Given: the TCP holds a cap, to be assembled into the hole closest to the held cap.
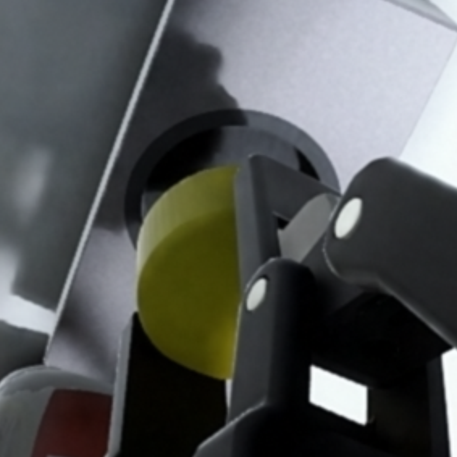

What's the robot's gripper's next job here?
Swing the cap's rear end 2 degrees toward the viewer, pivoting on its leading end. Move the cap 6.5 mm away from the viewer. Then push it straight in.
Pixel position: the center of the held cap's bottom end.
(236, 252)
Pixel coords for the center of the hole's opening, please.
(233, 211)
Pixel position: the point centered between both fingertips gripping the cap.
(229, 265)
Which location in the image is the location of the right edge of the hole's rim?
(325, 203)
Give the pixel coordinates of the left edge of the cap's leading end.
(137, 262)
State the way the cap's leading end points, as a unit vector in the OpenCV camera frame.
[-0.03, -0.49, 0.87]
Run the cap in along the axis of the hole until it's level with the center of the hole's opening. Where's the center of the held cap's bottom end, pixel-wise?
(230, 187)
